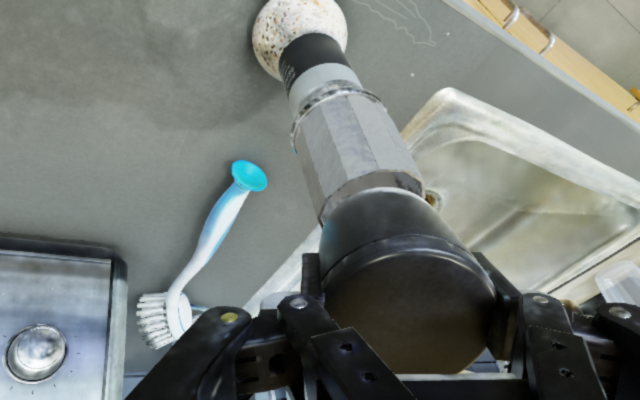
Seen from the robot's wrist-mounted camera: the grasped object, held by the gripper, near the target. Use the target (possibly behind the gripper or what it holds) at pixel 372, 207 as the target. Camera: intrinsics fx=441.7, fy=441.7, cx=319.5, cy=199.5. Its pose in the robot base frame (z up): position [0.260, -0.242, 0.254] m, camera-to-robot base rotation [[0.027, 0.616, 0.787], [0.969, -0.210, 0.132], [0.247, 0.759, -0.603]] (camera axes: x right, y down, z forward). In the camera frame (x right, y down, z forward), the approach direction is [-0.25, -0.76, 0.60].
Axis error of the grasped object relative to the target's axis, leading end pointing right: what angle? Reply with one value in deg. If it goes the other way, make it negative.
4
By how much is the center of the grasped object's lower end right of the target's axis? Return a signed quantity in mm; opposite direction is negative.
-2.1
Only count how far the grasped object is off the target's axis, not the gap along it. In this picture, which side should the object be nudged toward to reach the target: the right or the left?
It should be nudged toward the right.
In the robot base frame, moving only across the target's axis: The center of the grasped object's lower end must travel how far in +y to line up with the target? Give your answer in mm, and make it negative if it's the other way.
1.8
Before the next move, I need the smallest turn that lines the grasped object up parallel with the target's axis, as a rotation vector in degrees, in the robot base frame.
[-11, 25, 0]
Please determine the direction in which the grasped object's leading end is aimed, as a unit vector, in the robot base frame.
[0.42, 0.19, -0.89]
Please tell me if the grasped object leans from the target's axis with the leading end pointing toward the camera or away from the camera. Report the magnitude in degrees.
Away, 27 degrees
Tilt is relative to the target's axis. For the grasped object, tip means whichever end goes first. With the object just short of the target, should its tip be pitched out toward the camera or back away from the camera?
Out toward the camera
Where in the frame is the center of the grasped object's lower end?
(380, 240)
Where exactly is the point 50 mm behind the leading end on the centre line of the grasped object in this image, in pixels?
(403, 325)
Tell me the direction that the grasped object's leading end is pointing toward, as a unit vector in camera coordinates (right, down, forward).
[-0.02, -0.45, 0.89]
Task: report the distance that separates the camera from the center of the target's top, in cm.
19.4 cm
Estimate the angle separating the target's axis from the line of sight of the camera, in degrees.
56 degrees
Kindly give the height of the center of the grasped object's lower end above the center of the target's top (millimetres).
15.9 mm
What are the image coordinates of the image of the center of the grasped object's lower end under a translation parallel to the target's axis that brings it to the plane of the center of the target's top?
(368, 210)
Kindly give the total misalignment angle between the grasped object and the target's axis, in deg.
28 degrees
